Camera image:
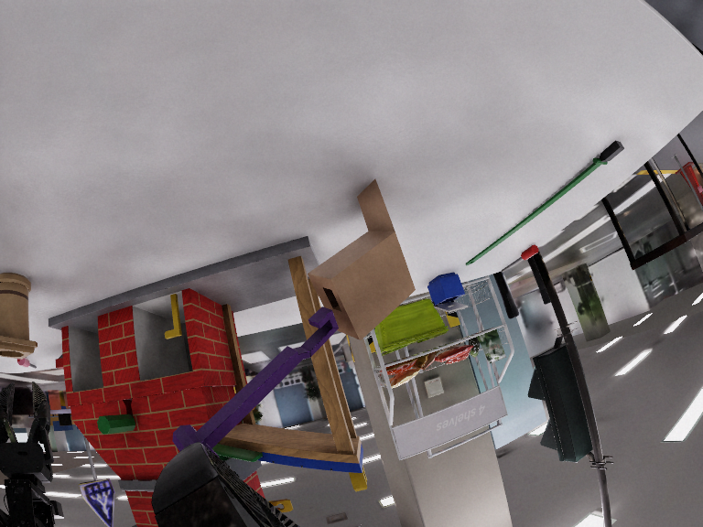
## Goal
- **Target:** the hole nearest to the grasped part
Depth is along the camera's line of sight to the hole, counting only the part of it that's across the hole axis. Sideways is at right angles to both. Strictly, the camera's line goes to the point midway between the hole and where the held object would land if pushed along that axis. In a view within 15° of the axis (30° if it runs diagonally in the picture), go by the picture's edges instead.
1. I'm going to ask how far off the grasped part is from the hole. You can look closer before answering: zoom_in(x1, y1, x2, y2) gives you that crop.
zoom_in(240, 250, 390, 400)
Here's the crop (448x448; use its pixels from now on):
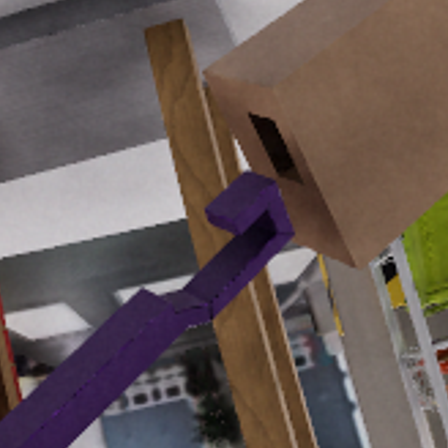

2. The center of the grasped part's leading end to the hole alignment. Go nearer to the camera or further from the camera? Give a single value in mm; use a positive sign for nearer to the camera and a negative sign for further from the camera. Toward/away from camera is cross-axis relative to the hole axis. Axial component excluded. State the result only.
-2.8

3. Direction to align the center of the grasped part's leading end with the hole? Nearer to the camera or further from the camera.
further

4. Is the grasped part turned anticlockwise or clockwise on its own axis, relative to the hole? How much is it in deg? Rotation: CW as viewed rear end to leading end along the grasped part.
clockwise, 11 degrees

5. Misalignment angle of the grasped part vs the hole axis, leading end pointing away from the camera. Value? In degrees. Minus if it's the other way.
6

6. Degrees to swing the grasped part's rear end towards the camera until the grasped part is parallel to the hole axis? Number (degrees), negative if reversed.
-6

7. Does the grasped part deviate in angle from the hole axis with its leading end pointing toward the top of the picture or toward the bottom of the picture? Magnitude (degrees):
up, 5 degrees

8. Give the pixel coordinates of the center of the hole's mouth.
[276, 149]

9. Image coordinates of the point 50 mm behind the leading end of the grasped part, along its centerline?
[87, 383]

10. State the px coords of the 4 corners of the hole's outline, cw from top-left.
[247, 112], [273, 119], [305, 185], [278, 176]

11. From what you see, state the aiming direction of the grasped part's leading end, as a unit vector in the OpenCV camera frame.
[0.60, -0.55, 0.59]

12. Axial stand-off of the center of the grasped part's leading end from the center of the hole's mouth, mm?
8.8 mm

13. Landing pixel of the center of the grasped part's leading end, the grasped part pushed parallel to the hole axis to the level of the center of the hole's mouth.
[304, 175]
